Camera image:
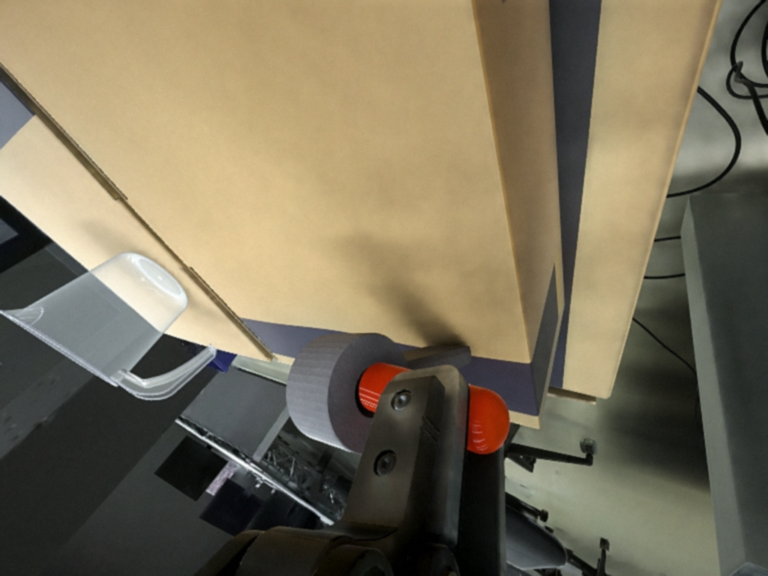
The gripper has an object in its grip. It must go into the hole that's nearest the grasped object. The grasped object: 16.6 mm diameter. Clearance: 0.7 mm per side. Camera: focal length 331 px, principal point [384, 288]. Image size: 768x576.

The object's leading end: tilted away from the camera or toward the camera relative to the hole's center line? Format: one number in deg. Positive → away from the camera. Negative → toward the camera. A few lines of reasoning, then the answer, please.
Leading end at [376, 386]
30 mm back along its center line: [444, 408]
If it were straight, that would be at [449, 395]
The difference has a component of 3.3 px toward the camera
At about 1.95 px/mm, that's 3.3 / 1.95 = 1.7 mm
Its tail end leans asin(1.7 / 30) = 3° that way, so its leading end points away from the camera
Answer: 3
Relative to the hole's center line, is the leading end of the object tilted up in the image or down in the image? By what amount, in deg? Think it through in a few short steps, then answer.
Leading end at [376, 386]
30 mm back along its center line: [444, 408]
If it were straight, that would be at [449, 395]
The difference has a component of 12.9 px down in the image
At about 3.64 px/mm, that's 12.9 / 3.64 = 3.5 mm
Its tail end leans asin(3.5 / 30) = 7° that way, so its leading end points up in the image
Answer: up, 7°
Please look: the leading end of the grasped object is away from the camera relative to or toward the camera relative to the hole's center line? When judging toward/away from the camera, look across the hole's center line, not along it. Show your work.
Leading end at [376, 386], hole at [374, 391]
Gap along the axis ≈ 2.7 mm
Pushed straight in, it lands at [371, 385]
Its miss has a component of 3.0 px toward the camera
Scale that way ≈ 1.98 px/mm
Offset = 3.0 / 1.98 = 1.5 mm
Answer: toward
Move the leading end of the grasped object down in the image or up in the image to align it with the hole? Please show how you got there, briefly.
Leading end at [376, 386], hole at [374, 391]
Gap along the axis ≈ 2.7 mm
Pushed straight in, it lands at [371, 385]
Its miss has a component of 5.5 px up in the image
Scale that way ≈ 2.9 px/mm
Offset = 5.5 / 2.9 = 1.9 mm
Answer: down
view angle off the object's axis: 42°
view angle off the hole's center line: 45°
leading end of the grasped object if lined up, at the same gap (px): [379, 392]
